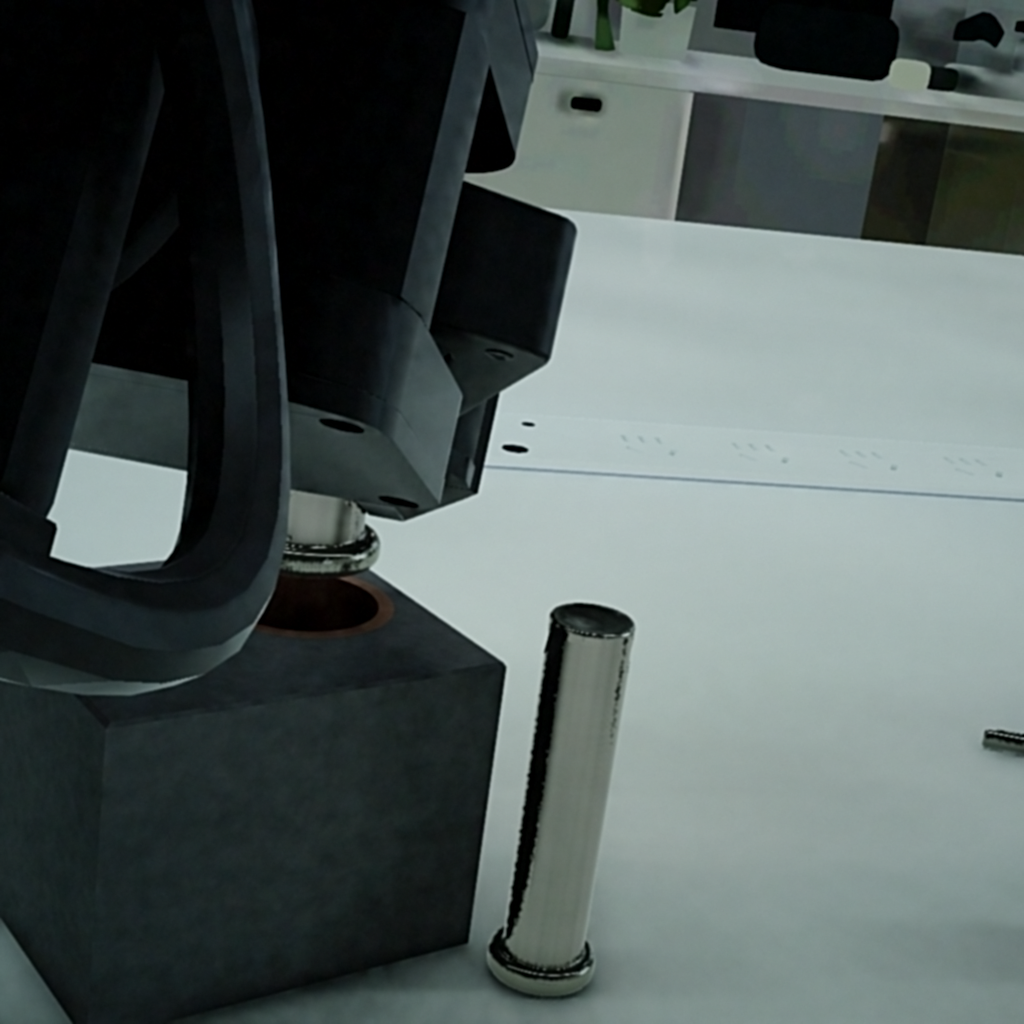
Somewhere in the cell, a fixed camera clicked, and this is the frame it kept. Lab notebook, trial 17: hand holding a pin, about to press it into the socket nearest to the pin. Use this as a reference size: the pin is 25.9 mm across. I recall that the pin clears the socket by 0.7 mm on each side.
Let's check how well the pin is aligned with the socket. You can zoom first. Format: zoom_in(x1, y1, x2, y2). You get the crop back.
zoom_in(150, 390, 500, 740)
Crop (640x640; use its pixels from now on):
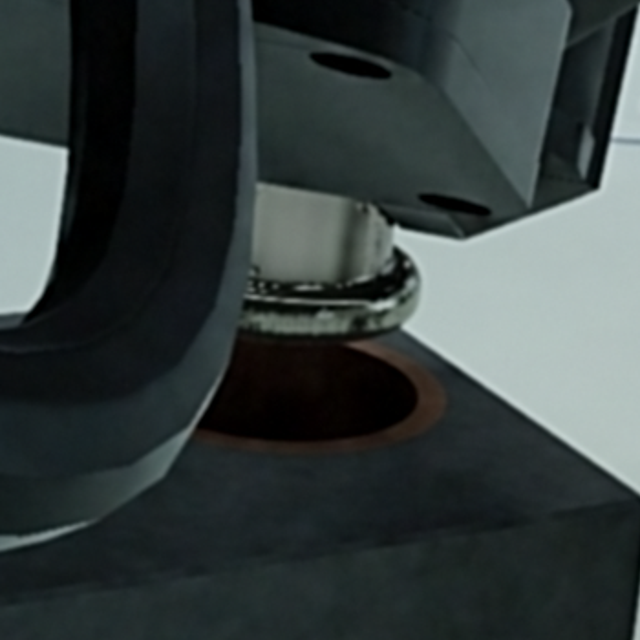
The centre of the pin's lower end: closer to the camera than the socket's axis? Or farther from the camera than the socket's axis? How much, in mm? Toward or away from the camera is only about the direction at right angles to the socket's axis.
2.2 mm closer
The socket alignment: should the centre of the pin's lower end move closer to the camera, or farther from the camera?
farther
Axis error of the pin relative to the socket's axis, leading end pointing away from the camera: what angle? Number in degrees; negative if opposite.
0
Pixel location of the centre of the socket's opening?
(272, 384)
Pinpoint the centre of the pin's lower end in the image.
(277, 300)
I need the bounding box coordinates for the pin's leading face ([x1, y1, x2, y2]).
[135, 253, 417, 351]
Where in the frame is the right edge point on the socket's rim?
(418, 397)
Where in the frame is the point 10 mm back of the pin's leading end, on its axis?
(288, 196)
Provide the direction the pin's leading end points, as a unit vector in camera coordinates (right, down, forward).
[-0.13, 0.95, 0.30]
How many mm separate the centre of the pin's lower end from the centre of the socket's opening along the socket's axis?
9.1 mm
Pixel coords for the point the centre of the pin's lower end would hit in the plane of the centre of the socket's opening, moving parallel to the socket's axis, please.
(268, 392)
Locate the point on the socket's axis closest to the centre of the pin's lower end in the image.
(281, 292)
